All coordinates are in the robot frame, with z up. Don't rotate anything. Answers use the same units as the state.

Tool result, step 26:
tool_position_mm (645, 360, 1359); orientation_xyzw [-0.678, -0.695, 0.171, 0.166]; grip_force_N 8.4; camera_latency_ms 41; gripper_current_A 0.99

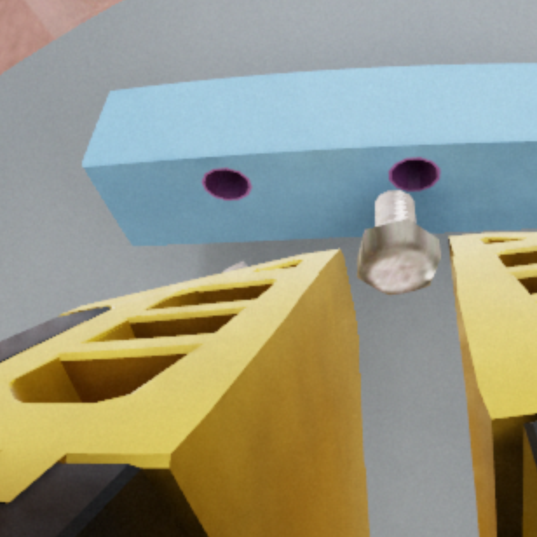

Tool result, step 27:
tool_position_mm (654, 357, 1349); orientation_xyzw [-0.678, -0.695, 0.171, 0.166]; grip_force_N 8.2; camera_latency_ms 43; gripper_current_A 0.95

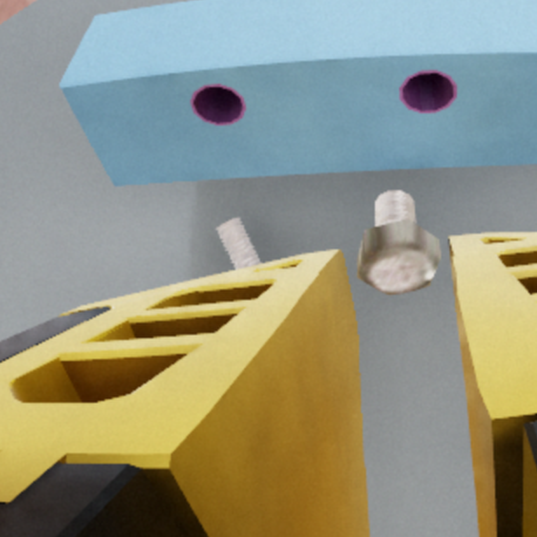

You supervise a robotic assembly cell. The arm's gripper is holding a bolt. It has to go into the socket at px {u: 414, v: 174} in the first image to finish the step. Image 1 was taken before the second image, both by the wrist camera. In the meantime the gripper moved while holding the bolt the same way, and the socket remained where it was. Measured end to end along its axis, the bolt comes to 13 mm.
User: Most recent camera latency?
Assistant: 43 ms

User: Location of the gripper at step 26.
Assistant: (645, 360, 1359)
